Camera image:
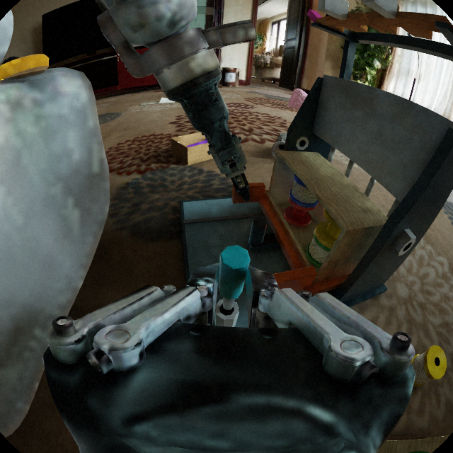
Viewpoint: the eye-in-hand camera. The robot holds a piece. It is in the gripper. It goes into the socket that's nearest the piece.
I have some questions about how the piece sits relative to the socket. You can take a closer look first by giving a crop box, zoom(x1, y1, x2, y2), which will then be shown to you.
zoom(190, 250, 290, 350)
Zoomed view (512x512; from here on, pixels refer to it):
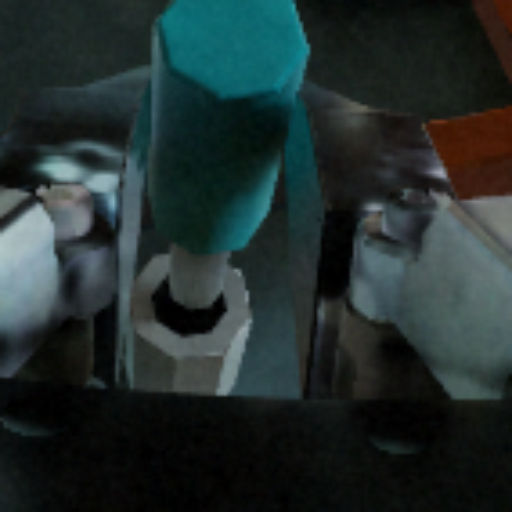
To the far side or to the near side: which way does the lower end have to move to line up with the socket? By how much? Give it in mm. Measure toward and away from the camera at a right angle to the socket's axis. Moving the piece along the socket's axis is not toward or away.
0 mm
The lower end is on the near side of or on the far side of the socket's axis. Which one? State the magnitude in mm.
0 mm
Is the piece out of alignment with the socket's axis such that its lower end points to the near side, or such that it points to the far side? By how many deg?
5 deg to the far side
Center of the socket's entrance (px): [189, 302]
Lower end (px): [193, 296]
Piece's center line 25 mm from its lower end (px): [201, 243]
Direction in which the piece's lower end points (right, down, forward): [-0.05, 0.68, 0.74]
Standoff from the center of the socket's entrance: 2 mm
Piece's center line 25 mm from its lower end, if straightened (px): [202, 231]
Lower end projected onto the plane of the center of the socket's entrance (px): [192, 301]
